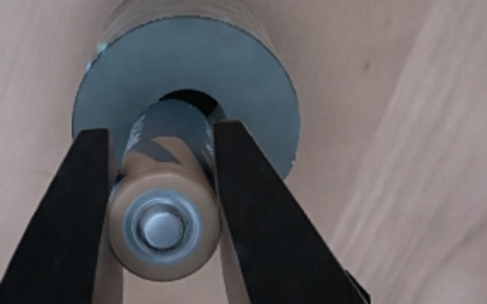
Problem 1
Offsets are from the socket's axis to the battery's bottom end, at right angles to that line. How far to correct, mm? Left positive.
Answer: -2.7 mm
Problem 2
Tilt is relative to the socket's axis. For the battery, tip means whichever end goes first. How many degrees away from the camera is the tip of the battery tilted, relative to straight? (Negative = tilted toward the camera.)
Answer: 5°
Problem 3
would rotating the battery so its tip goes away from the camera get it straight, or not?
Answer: no
